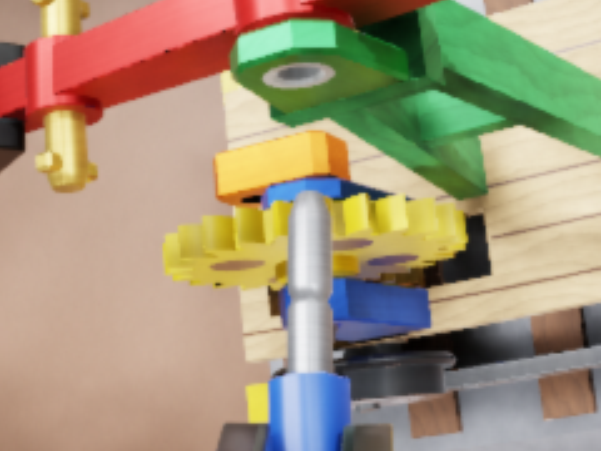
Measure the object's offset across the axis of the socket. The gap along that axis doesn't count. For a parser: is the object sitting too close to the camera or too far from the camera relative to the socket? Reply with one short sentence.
It is too far from the camera.
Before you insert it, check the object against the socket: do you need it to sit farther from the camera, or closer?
Closer
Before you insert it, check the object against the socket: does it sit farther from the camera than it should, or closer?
Farther
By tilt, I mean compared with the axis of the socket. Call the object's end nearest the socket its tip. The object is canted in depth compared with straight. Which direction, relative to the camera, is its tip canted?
Away from the camera
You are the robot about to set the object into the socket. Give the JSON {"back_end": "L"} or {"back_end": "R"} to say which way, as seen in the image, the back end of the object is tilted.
{"back_end": "L"}
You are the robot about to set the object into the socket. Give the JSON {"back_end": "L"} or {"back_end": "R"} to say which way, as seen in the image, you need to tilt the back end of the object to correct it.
{"back_end": "R"}
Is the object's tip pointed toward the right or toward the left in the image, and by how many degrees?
Toward the right, 5°
